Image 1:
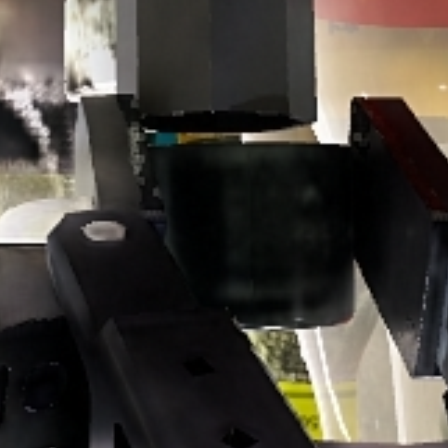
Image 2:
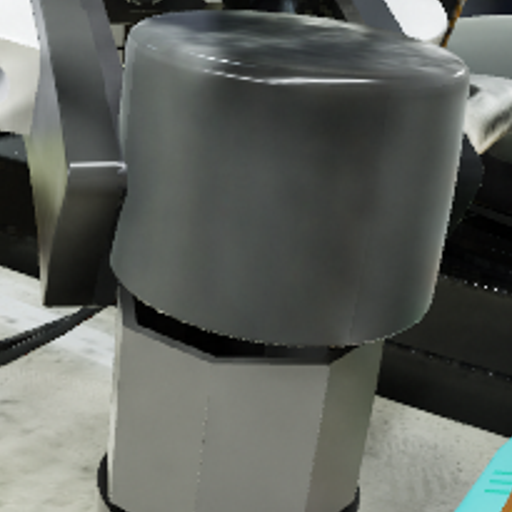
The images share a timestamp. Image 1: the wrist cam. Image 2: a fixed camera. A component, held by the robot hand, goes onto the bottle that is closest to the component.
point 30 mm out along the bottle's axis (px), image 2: (270, 12)
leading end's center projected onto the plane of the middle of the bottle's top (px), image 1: (232, 123)
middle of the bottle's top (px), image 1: (215, 123)
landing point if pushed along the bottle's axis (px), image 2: (266, 302)

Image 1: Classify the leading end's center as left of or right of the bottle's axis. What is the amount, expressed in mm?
right, 2.4 mm

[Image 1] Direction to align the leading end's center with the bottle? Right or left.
left

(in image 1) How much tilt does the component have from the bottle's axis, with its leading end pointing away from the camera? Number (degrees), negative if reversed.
-4

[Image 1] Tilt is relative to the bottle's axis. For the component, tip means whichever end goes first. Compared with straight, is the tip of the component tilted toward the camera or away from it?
The tip is tilted 4° toward the camera.
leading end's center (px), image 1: (232, 147)
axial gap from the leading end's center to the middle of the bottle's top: 3.4 mm
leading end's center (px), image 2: (270, 271)
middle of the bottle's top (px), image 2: (248, 306)
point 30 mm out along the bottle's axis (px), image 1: (218, 337)

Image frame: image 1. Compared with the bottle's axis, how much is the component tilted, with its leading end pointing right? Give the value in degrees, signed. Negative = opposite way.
-1
